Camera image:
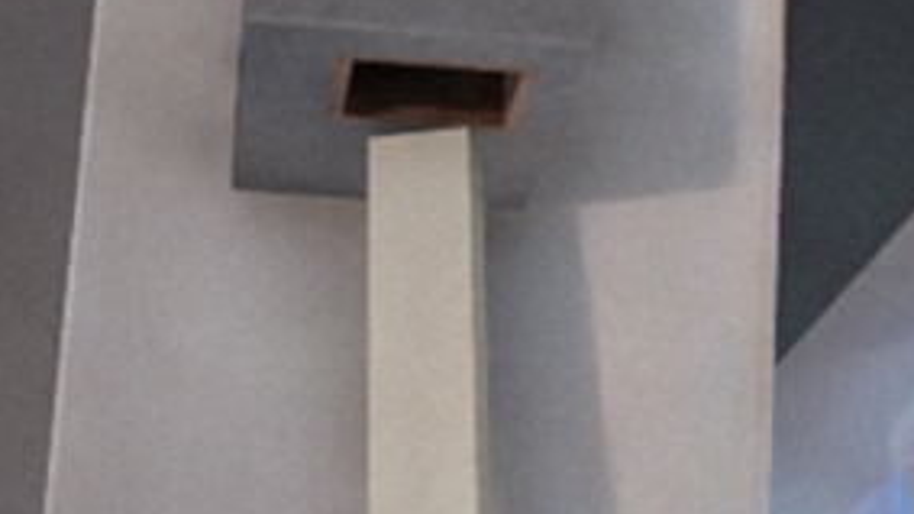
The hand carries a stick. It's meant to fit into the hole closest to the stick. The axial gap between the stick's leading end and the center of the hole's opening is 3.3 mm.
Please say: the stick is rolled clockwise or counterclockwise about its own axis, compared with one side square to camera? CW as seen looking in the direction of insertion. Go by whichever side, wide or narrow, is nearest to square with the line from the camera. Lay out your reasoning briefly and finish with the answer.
Across its leading end, its midline runs from (377, 161) to (475, 151)
Square to the camera, that would run from (376, 157) to (476, 156)
So it's rolled about 10° counterclockwise
=> counterclockwise

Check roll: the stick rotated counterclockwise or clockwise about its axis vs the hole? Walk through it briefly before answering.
Across its leading end, its midline runs from (377, 161) to (475, 151)
Matched to the hole, that would run from (376, 154) to (475, 159)
So it's rolled about 16° counterclockwise
=> counterclockwise

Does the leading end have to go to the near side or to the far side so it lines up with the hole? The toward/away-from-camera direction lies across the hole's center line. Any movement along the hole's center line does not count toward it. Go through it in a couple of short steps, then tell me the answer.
Leading end at (426, 156), hole at (430, 94)
Gap along the axis ≈ 3.3 mm
Pushed straight in, it lands at (427, 117)
Its miss has a component of 23.1 px to the far side
Scale that way ≈ 4.49 px/mm
Offset = 23.1 / 4.49 = 5.1 mm
=> near side

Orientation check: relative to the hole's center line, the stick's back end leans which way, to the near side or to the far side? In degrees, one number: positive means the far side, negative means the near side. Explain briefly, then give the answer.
If it were straight, the stick would be seen about 70° from end-on
It's seen about 56° from end-on
Its back end leans 70 - 56 = 14° to the near side, so its leading end points to the far side
=> -14

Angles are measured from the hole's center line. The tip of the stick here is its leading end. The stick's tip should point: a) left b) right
b

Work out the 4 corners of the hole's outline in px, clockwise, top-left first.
(352, 59), (523, 73), (503, 127), (342, 114)

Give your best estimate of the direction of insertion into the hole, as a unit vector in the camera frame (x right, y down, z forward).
[0.03, -0.98, 0.21]

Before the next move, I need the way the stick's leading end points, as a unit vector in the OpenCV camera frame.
[-0.03, -0.90, 0.44]
